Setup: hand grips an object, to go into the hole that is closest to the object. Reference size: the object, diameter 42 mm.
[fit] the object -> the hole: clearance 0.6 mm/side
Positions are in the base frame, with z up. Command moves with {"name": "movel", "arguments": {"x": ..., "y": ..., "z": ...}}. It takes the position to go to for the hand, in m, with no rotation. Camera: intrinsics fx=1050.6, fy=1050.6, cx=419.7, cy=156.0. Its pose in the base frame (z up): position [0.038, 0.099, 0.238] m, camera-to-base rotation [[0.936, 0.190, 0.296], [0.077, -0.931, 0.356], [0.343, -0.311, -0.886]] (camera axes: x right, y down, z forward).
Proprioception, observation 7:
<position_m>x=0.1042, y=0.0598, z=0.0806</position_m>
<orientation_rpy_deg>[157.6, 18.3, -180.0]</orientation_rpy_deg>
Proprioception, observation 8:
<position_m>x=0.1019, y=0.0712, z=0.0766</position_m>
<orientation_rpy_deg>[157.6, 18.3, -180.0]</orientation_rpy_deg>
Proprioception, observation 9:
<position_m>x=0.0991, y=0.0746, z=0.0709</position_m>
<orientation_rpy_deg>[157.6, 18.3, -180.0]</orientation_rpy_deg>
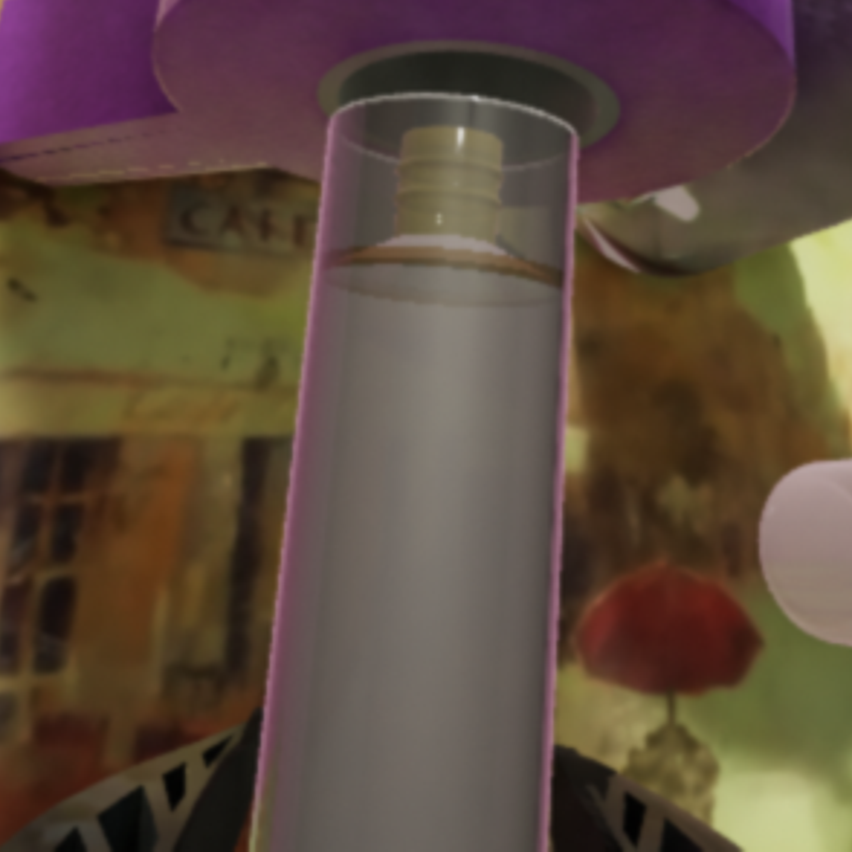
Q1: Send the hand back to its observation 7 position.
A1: {"name": "movel", "arguments": {"x": 0.1042, "y": 0.0598, "z": 0.0806}}

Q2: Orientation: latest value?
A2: [157.6, 18.3, -180.0]

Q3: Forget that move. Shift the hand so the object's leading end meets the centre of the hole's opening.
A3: {"name": "movel", "arguments": {"x": 0.0992, "y": 0.0773, "z": 0.0764}}
